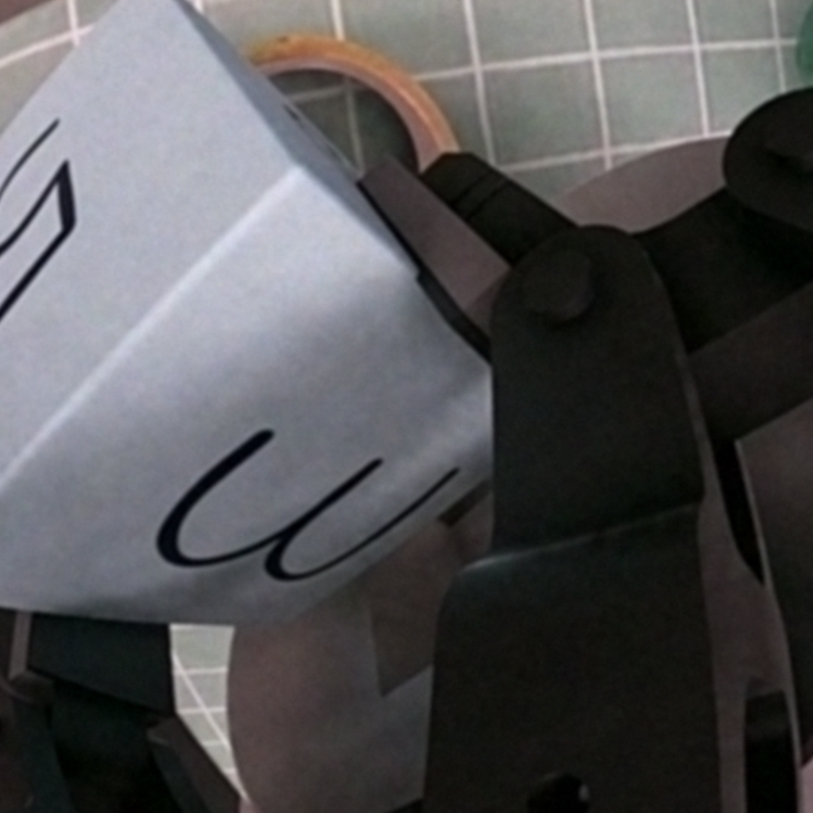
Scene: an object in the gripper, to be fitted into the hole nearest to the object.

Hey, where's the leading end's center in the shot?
[327, 387]
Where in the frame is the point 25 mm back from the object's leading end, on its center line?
[242, 343]
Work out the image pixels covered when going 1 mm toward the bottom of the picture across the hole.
5.4
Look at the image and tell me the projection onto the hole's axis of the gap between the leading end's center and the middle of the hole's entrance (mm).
25.1
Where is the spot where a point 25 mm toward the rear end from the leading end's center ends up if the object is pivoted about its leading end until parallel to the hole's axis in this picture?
[228, 306]
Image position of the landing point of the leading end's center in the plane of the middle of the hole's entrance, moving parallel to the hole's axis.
[417, 456]
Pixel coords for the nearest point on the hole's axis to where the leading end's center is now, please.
[388, 365]
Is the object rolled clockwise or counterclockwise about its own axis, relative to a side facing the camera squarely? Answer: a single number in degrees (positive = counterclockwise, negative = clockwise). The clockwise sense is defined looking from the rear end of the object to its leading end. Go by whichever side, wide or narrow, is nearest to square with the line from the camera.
-27.5
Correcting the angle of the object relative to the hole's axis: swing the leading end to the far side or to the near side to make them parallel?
near side
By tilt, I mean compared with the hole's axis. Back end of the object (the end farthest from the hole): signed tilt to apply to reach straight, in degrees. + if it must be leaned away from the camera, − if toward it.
33.7°
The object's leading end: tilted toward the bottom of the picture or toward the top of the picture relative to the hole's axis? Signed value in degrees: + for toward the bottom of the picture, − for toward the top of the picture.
-6.1
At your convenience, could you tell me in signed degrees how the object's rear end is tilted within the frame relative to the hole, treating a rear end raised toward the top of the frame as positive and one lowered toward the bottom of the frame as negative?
-6.1°
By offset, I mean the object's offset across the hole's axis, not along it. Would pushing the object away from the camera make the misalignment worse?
Yes
